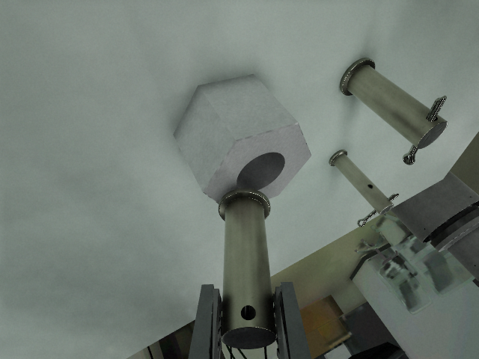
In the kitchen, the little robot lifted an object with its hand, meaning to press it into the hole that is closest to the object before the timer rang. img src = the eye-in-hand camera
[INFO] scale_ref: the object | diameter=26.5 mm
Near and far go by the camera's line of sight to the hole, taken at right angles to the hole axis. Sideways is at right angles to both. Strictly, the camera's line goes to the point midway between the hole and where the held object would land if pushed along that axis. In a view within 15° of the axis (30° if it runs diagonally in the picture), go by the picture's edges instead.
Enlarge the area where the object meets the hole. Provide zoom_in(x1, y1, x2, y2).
zoom_in(140, 99, 400, 359)
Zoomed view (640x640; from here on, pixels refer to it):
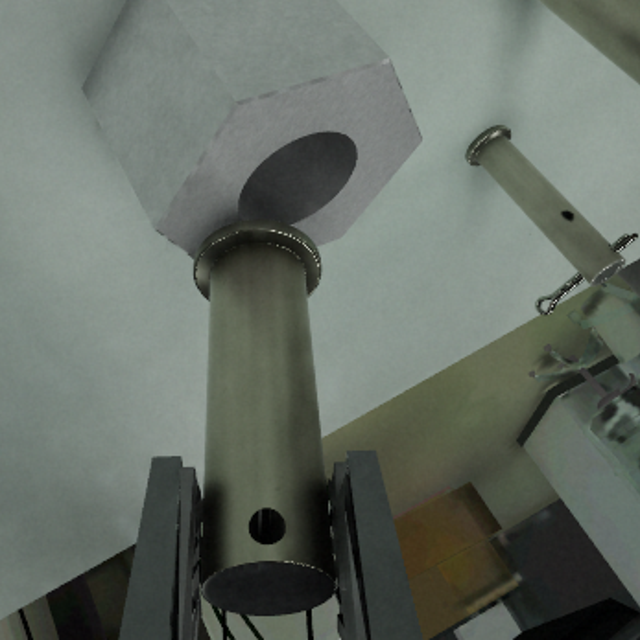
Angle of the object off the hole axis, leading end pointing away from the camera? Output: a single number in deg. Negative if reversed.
+19.9
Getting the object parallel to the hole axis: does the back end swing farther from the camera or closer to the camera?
Farther
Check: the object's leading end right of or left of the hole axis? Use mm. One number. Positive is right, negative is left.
-16.5
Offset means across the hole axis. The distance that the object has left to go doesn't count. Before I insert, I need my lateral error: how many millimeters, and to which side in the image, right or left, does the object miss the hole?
16.5 mm, left
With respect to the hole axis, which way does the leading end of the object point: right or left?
Right
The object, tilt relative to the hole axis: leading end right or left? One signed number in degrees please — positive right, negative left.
+19.3
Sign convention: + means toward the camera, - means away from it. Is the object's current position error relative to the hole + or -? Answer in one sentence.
The error is -.
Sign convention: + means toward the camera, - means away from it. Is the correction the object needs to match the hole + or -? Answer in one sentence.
The correction is +.
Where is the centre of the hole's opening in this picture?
[298, 182]
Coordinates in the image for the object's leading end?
[257, 264]
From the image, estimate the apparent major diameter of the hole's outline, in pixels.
135 px
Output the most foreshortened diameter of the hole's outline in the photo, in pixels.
73 px
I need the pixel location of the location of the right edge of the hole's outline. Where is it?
[356, 146]
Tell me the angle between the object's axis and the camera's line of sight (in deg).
46.1°
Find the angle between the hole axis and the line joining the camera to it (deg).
57.4°
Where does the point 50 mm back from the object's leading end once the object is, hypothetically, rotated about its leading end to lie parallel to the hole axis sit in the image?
[388, 483]
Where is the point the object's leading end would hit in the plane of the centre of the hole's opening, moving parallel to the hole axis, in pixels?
[241, 238]
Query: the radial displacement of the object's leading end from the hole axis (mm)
17.7 mm
